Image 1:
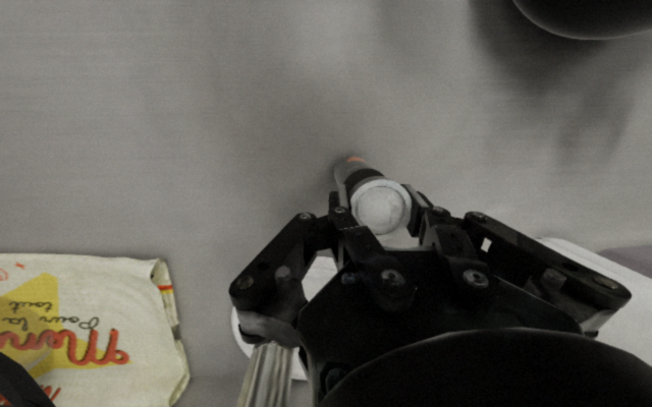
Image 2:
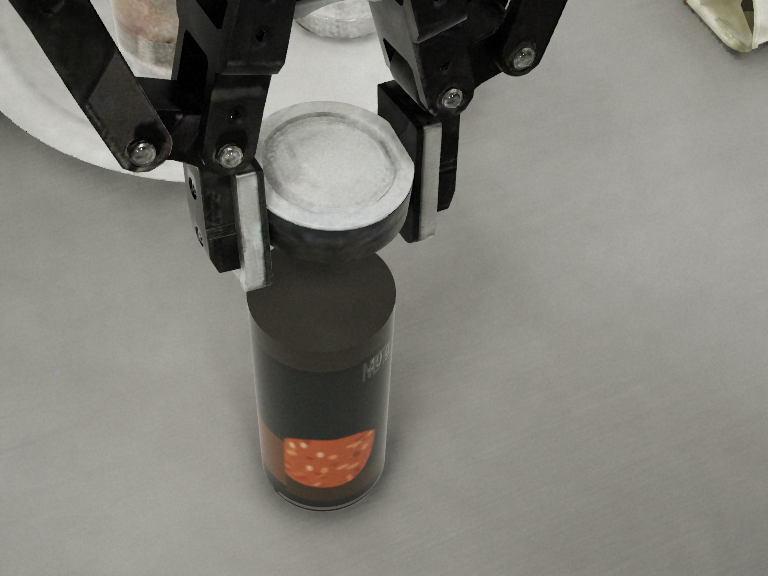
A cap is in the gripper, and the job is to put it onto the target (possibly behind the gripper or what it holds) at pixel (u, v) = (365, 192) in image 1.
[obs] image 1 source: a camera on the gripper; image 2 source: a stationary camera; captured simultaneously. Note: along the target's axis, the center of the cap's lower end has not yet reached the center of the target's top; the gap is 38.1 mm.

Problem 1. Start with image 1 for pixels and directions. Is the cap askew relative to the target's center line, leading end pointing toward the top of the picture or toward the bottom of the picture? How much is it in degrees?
Down, 3 deg

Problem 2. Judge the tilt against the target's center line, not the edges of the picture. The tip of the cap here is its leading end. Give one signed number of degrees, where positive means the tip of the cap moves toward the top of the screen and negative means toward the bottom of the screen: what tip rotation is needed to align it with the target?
3

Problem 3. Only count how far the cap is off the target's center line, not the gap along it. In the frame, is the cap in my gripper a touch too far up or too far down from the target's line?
up
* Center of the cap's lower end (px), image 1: (376, 205)
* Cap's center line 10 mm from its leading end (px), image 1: (379, 210)
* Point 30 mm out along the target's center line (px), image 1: (374, 203)
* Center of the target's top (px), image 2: (321, 291)
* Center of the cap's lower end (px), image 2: (325, 197)
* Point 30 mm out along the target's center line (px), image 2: (320, 216)
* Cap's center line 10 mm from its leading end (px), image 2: (328, 169)
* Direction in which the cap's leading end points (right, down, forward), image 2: [-0.11, 0.60, 0.79]
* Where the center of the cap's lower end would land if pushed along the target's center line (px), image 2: (326, 294)
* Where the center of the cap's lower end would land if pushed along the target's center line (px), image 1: (364, 190)
